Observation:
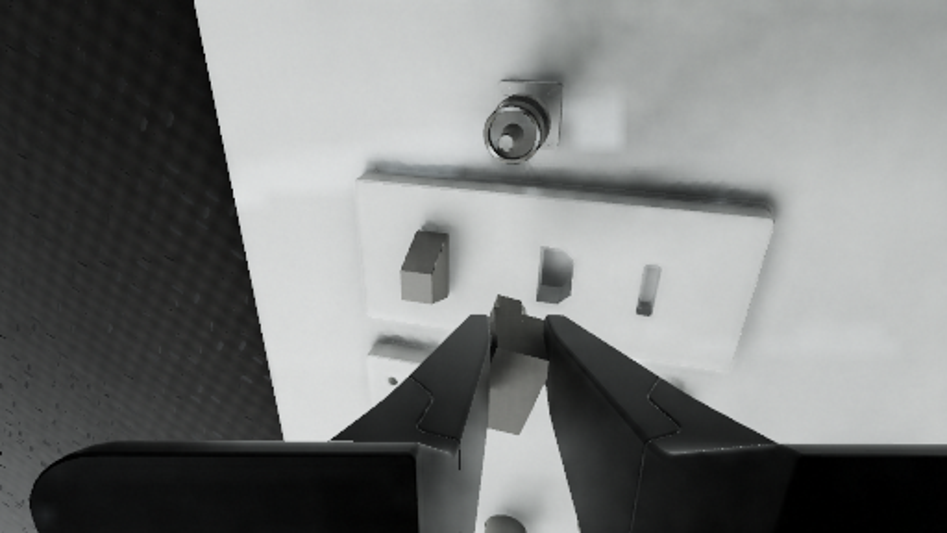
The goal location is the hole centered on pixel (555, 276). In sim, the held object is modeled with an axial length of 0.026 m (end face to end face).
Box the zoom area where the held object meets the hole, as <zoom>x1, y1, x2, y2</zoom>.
<zoom>350, 210, 620, 480</zoom>
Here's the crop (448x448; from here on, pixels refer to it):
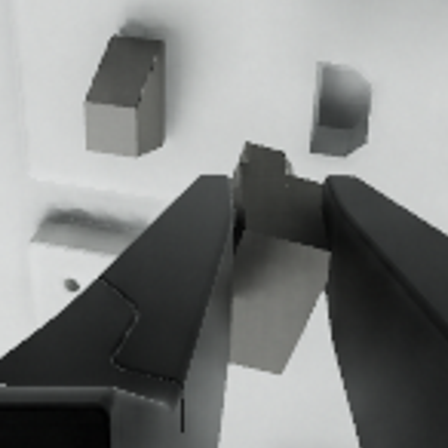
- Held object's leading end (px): (253, 192)
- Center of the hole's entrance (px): (341, 111)
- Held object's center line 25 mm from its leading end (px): (263, 301)
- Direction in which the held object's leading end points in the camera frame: [0.00, -0.45, 0.89]
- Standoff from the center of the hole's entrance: 28 mm
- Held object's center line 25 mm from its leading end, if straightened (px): (216, 297)
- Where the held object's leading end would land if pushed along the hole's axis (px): (282, 110)
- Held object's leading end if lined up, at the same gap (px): (323, 195)
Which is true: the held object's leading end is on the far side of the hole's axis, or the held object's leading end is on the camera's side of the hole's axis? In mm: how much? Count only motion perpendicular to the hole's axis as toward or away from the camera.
Far side, 3 mm
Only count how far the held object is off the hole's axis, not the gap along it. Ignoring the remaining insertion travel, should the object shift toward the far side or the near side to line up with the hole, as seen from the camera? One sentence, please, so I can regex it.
It should shift toward the near side.
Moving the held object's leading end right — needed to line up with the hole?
Yes
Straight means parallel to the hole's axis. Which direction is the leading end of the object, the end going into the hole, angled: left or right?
left
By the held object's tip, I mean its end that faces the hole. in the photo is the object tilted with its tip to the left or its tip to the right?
left
